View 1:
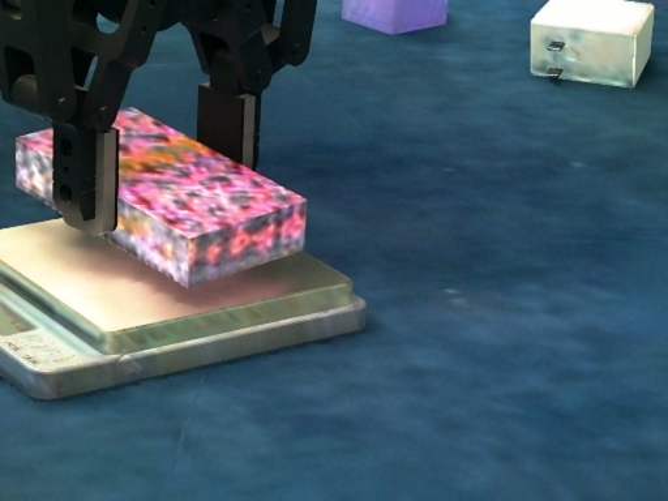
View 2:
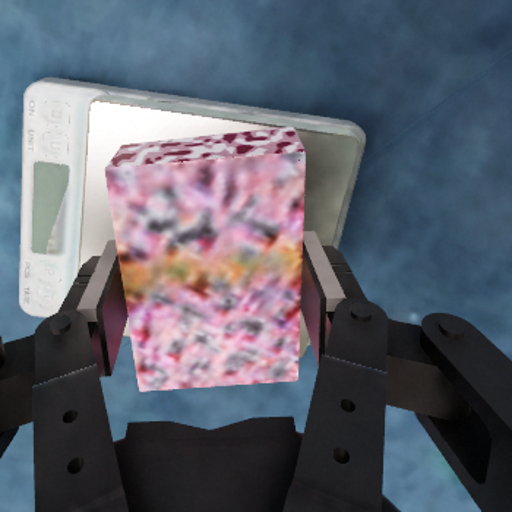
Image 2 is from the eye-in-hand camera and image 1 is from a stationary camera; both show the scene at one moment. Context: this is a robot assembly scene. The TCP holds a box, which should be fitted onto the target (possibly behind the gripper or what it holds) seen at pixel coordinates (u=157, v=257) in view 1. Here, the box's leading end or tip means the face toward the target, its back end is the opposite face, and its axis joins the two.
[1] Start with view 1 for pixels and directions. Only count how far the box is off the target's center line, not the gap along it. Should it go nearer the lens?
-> Yes

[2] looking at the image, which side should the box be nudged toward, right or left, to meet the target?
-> right

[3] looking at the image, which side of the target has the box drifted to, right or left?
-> left

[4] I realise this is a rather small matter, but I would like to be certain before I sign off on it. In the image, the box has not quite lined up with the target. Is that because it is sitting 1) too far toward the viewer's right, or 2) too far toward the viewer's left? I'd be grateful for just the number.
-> 2

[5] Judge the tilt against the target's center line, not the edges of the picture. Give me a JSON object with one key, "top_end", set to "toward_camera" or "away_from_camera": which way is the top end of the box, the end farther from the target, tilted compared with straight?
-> {"top_end": "toward_camera"}

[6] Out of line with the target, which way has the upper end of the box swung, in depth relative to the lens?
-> Toward the lens

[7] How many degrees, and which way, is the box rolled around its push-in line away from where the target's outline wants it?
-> 11.9° counterclockwise.

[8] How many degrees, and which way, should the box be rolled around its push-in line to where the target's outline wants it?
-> 11.9° clockwise.

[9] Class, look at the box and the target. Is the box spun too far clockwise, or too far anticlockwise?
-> anticlockwise

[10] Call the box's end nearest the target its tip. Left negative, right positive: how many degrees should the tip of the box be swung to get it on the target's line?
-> 4.8°

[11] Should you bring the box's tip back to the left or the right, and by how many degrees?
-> The right, 4.8°
